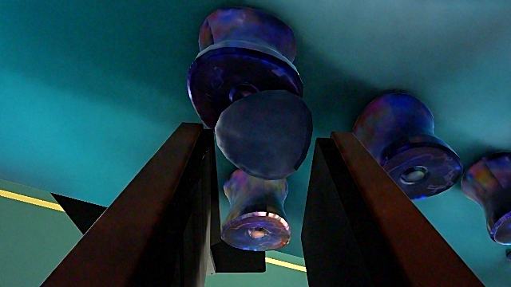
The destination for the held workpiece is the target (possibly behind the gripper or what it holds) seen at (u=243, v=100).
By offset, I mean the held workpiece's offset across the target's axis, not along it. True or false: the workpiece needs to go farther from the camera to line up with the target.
False
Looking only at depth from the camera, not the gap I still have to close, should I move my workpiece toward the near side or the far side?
Toward the near side.
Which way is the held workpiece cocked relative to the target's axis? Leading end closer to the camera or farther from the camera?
farther
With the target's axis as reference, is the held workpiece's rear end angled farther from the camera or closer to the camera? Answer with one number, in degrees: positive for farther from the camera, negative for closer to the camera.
-21
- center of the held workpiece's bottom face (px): x=265, y=134
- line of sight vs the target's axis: 36°
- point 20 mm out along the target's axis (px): x=238, y=175
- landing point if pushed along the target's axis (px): x=265, y=124
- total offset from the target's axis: 7.9 mm
